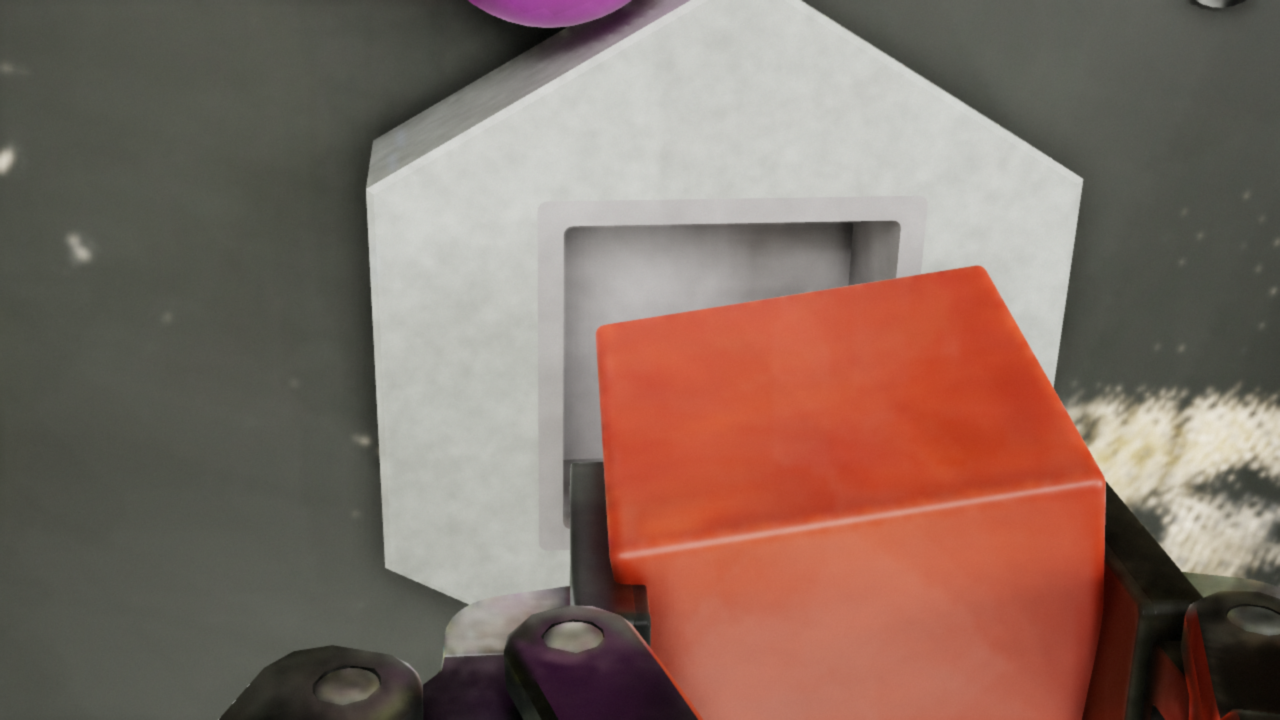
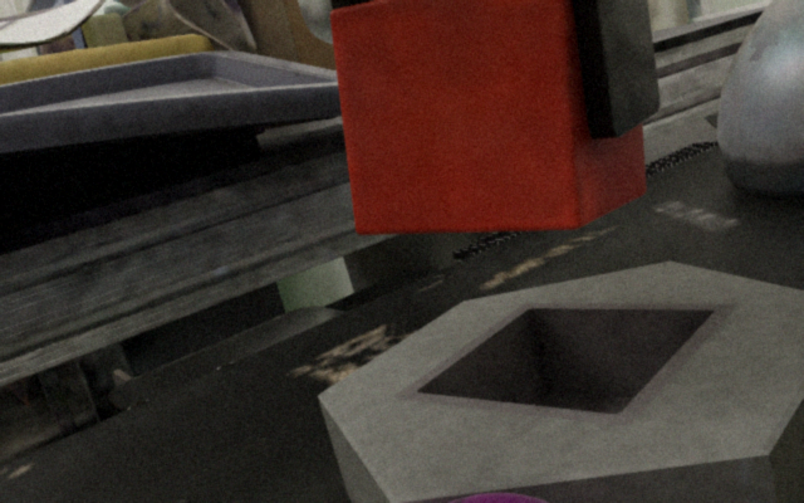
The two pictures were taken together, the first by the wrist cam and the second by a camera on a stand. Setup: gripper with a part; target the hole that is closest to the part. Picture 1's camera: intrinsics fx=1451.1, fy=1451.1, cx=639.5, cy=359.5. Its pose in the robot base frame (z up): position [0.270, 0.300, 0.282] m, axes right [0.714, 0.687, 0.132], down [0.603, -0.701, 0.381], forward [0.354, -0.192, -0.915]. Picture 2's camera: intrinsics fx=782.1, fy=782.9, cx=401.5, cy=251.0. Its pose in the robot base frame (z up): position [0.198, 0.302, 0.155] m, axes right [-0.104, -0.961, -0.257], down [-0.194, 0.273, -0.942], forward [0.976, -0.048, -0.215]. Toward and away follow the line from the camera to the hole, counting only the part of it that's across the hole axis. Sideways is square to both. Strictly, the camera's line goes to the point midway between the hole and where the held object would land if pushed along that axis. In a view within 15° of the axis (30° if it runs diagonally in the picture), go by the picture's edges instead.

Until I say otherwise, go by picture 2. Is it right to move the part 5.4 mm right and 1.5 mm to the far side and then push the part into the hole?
No. Tilt the part's tail end 8.1° left and 4.5° to the near side, pivoting on its leading end. Twist it 10.6° clockwise, as seen from its tail end. Then make that move, and slide it straight in.
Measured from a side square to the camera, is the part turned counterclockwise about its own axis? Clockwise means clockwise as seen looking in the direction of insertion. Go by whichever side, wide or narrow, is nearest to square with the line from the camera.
no
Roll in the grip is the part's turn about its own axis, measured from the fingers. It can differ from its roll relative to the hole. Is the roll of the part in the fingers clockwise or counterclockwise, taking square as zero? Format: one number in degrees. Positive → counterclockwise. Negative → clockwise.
+9.2
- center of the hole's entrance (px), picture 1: (727, 379)
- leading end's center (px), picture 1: (805, 449)
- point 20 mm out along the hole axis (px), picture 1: (755, 437)
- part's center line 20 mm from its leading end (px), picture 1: (832, 548)
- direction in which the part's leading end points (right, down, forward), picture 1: [-0.06, -0.51, 0.86]
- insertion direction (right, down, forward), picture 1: [-0.13, -0.38, 0.92]
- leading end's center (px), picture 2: (507, 214)
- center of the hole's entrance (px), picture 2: (565, 351)
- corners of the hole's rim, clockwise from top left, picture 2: (414, 392), (529, 308), (715, 310), (618, 414)
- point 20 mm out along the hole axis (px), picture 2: (545, 265)
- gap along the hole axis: 33.1 mm
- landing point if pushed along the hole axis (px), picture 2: (541, 358)
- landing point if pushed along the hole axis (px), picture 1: (752, 351)
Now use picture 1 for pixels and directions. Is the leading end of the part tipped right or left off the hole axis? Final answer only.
right
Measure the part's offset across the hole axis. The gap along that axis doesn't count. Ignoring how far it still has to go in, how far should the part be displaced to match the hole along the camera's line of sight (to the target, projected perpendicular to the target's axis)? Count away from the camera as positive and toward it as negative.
+2.2 mm
